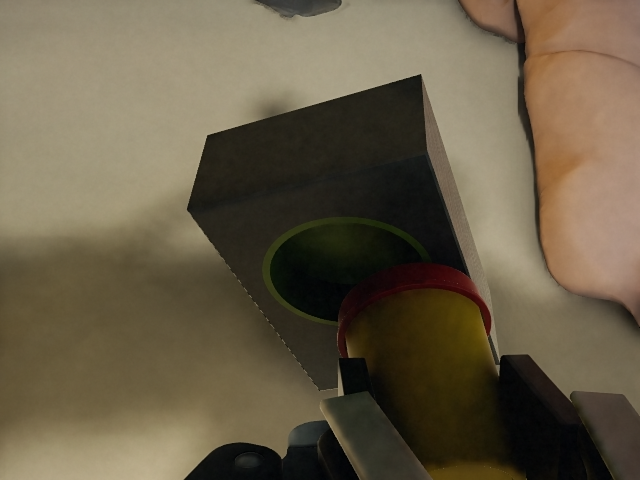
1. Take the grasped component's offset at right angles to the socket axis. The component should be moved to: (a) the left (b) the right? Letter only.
a
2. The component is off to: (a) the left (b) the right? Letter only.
b
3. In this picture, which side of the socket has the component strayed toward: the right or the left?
It has strayed toward the right.
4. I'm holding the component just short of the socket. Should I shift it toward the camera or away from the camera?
I should shift it toward the camera.
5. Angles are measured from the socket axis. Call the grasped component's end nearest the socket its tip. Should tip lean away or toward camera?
toward
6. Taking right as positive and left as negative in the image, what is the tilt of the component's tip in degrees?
-8°
